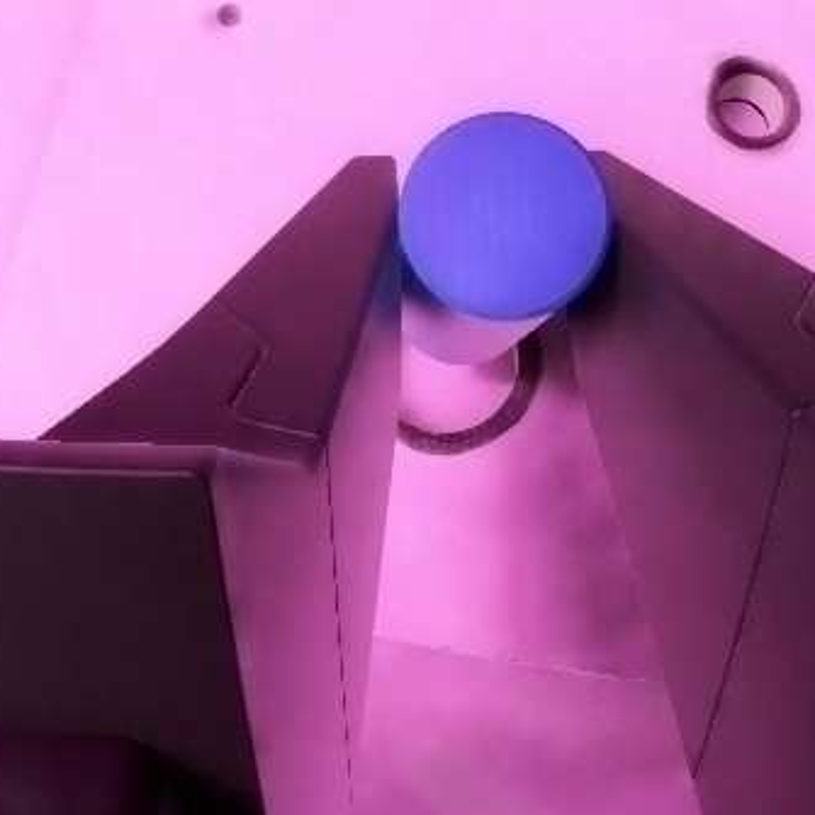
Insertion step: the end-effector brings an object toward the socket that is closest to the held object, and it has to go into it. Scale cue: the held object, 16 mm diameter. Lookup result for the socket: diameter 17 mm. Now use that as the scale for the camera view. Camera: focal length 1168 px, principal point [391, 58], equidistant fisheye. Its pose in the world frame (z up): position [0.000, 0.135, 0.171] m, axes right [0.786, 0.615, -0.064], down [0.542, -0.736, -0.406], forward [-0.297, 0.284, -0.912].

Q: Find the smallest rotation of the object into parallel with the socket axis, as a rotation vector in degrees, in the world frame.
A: [-1, -6, 0]
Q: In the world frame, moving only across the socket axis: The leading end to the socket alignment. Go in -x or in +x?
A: +x
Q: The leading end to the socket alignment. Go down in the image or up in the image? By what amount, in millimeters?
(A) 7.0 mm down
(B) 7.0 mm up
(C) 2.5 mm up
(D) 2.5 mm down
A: A
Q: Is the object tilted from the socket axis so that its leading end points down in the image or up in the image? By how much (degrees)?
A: up, 5°
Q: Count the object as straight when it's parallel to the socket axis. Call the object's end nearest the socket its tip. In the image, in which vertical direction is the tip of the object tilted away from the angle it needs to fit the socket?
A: Up
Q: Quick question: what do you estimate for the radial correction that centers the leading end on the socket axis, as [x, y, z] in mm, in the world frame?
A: [2.6, -6.8, 0.0]
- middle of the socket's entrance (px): [444, 359]
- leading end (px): [461, 296]
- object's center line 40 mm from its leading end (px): [495, 235]
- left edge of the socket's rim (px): [369, 360]
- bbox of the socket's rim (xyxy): [370, 287, 518, 432]
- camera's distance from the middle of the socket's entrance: 13.6 cm
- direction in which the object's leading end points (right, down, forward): [-0.01, 0.32, 0.95]
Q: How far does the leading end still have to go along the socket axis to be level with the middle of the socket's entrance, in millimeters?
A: Unclear from nearly end-on: about 0 to 8 mm. A look from the side would help.
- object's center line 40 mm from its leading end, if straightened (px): [458, 193]
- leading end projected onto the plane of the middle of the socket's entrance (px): [462, 299]
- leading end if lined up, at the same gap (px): [444, 356]
